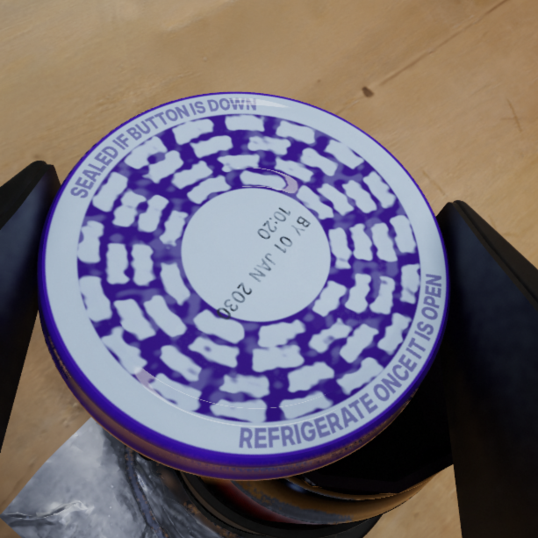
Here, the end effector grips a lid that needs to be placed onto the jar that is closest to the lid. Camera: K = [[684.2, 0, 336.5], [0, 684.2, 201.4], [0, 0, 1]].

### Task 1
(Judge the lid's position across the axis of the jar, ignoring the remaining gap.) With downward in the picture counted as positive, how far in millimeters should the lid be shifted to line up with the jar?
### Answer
+4.0 mm
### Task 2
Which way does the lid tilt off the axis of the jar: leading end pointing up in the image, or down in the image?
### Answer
down
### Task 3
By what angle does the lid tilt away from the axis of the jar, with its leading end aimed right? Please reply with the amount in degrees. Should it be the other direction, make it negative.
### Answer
0
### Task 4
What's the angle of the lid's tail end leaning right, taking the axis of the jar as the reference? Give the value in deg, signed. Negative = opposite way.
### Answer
0
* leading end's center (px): [252, 270]
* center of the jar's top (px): [368, 335]
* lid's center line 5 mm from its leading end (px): [256, 257]
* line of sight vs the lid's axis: 26°
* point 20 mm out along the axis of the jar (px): [397, 309]
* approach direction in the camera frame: [-0.22, 0.40, 0.89]
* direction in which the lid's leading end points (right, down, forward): [-0.22, 0.52, 0.83]
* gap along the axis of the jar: 24.3 mm
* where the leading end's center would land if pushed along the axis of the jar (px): [239, 308]
